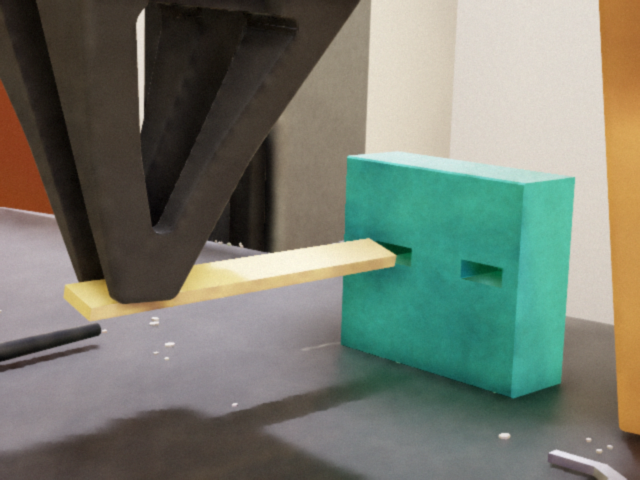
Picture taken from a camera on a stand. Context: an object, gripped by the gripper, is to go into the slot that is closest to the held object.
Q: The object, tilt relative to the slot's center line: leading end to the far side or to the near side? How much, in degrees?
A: 1° to the near side

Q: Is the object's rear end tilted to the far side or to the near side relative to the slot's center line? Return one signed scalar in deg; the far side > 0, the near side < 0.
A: 1

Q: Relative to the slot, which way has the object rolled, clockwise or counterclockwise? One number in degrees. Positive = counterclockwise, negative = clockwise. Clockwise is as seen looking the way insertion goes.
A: -14

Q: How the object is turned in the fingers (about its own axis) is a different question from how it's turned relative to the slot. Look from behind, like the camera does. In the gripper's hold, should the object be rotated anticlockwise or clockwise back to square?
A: It should be rotated anticlockwise by 11 degrees.

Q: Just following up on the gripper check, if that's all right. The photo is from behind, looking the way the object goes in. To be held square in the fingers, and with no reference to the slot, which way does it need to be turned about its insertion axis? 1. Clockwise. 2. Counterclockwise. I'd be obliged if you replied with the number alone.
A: 2

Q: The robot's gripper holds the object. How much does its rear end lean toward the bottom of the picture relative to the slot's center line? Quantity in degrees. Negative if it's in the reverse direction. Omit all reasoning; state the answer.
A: 0

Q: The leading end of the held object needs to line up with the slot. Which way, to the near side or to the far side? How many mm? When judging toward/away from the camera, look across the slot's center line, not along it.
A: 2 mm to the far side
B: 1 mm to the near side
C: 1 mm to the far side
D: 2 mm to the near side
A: A

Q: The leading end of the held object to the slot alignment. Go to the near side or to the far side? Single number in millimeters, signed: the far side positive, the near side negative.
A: 2
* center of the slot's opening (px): (393, 253)
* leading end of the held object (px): (382, 252)
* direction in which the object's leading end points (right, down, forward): [0.73, -0.11, 0.67]
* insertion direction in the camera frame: [0.72, -0.11, 0.68]
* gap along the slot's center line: 6 mm
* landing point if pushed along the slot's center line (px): (399, 249)
